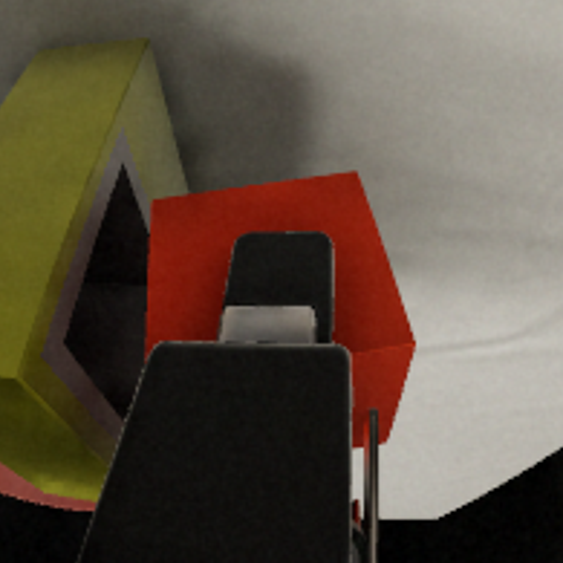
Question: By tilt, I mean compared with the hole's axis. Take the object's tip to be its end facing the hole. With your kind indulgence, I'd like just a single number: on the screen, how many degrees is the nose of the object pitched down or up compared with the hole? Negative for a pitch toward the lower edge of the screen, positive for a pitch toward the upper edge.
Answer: -8°
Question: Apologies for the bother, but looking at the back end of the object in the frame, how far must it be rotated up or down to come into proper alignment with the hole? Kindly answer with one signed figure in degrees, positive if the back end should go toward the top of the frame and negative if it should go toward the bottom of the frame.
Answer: -8°
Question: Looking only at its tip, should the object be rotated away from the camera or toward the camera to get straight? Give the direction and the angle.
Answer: Away from the camera, 6°
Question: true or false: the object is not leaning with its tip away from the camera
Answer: true
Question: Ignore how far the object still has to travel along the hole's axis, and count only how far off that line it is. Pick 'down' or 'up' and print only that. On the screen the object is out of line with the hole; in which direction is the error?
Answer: down
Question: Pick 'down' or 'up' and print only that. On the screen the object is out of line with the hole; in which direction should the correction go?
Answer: up
